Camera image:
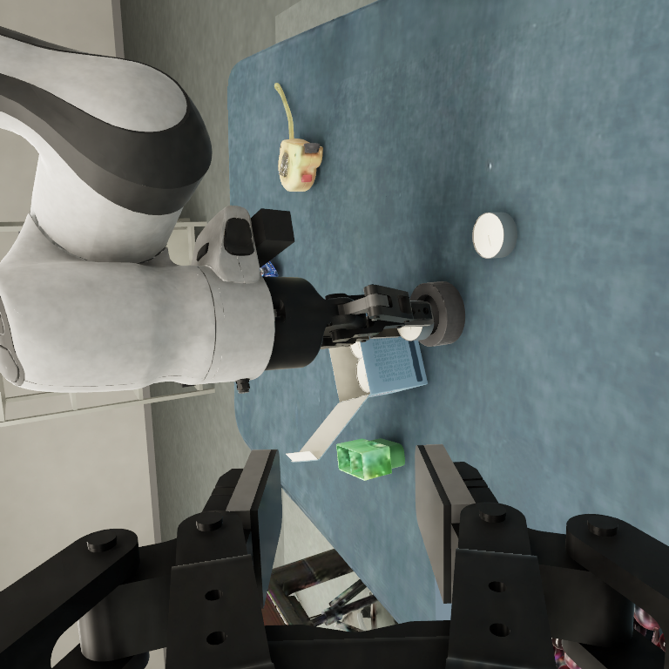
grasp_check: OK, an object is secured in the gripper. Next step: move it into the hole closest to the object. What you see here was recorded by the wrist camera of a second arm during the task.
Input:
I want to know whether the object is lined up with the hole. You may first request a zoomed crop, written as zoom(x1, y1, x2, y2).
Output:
zoom(390, 240, 490, 340)
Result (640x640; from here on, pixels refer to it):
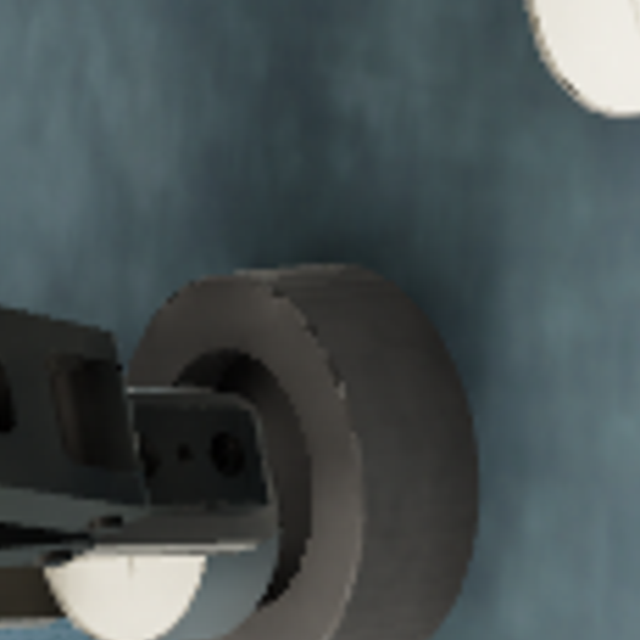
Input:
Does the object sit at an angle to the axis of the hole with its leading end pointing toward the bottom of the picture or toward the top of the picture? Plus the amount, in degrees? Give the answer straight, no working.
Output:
2 deg down
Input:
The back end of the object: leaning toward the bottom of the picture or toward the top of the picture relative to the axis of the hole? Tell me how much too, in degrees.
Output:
2 deg up
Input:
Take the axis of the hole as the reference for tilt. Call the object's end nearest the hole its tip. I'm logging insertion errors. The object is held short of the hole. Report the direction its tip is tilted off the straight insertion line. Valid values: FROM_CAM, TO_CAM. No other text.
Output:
FROM_CAM
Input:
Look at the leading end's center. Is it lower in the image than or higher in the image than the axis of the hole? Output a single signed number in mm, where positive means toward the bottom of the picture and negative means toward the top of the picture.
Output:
4.2
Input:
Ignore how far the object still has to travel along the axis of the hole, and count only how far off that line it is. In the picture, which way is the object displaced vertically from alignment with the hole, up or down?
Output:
Down
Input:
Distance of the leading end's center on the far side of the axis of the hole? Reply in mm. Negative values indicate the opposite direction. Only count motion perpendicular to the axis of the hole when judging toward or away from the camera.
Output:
-0.8
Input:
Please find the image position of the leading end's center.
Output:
(192, 513)
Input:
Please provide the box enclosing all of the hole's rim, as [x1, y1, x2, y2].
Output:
[154, 349, 312, 611]
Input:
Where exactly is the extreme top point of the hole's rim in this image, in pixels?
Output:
(215, 349)
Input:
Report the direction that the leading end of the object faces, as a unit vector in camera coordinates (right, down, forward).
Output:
[0.81, -0.07, 0.58]
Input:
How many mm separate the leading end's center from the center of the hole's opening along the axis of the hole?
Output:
8.4 mm
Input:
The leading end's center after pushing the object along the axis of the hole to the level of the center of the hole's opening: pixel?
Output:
(237, 507)
